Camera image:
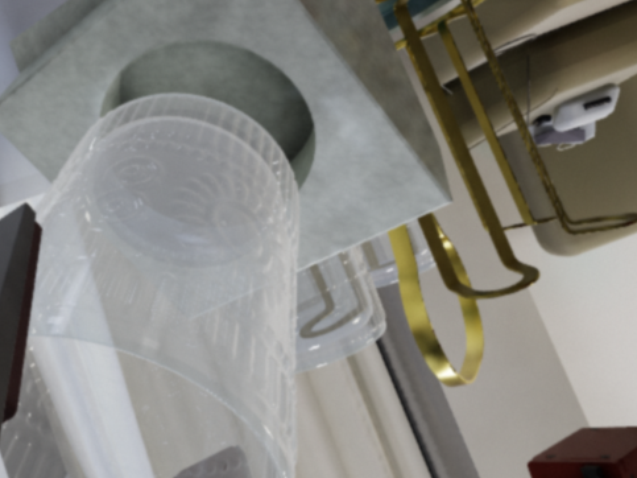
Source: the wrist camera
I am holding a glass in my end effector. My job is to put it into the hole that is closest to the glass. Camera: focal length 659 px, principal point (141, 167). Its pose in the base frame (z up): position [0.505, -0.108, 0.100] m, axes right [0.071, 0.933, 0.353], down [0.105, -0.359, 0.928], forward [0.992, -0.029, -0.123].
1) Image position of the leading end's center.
(185, 185)

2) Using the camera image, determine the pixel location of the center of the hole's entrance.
(203, 141)

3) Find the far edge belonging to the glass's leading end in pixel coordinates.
(162, 258)

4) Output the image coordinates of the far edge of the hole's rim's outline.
(178, 221)

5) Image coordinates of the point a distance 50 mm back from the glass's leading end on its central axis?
(148, 298)

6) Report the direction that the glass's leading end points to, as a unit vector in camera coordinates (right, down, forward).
[0.24, -0.56, 0.79]

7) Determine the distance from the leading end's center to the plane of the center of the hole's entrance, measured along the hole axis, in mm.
20.9 mm

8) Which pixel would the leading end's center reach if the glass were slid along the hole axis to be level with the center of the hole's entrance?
(196, 150)

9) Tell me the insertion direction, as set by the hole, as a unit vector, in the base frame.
[0.75, 0.39, -0.52]

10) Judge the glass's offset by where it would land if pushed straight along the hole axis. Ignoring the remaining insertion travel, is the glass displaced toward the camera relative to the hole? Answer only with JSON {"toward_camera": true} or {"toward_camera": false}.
{"toward_camera": false}

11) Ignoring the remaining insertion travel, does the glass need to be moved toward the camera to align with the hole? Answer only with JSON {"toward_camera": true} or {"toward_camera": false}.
{"toward_camera": true}

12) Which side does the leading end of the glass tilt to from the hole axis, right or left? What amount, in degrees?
0 degrees

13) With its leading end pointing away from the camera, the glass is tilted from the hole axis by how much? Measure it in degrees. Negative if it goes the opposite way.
-1

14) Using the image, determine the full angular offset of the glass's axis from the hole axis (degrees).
1 degree
